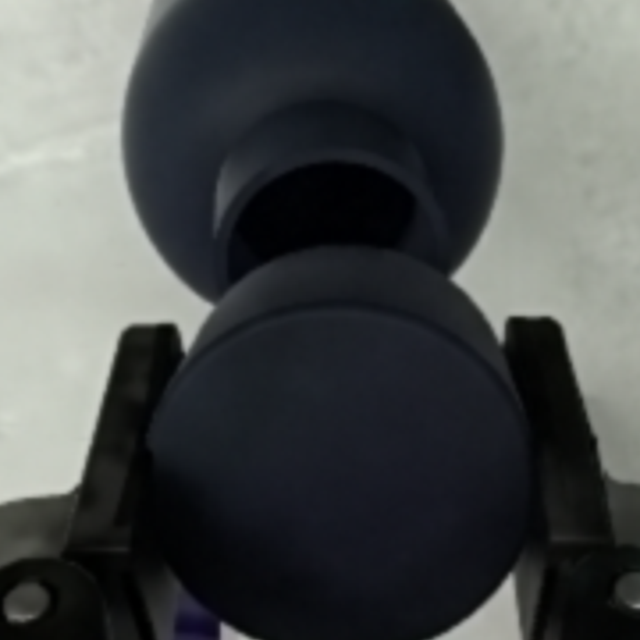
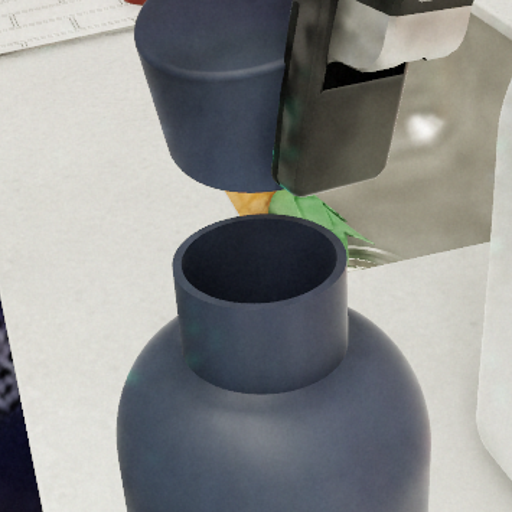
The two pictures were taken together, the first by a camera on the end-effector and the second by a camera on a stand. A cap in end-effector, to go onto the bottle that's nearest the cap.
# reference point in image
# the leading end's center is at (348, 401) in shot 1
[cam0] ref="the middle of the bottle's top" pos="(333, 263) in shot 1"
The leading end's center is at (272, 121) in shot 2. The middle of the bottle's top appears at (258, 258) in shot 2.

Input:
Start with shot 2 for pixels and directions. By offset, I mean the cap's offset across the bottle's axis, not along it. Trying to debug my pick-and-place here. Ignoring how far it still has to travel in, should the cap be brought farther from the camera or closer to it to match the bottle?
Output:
Closer

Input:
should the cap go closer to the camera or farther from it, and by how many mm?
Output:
closer to the camera, 2.3 mm

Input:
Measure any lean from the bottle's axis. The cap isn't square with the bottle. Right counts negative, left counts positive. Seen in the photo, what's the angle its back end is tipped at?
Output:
8°

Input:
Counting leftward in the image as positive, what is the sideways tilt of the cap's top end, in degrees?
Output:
8°

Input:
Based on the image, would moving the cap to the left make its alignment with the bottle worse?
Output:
No

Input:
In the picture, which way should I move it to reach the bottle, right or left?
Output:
left

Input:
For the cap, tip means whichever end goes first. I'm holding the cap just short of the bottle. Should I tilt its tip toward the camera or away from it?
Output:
Toward the camera.

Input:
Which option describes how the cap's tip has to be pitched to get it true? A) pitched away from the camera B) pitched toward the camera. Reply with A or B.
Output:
B

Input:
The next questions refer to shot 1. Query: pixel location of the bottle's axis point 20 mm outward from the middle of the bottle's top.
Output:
(344, 328)

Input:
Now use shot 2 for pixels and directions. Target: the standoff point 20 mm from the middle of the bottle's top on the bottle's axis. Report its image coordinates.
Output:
(252, 175)

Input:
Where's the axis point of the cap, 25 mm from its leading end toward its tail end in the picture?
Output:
(249, 16)

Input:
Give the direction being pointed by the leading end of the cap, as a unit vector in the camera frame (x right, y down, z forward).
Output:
[0.31, 0.68, 0.66]

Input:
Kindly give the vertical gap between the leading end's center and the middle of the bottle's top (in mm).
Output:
30.6 mm

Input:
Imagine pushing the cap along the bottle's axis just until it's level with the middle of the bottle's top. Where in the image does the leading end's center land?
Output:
(279, 251)

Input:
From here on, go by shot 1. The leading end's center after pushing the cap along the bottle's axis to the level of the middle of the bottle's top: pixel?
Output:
(331, 293)
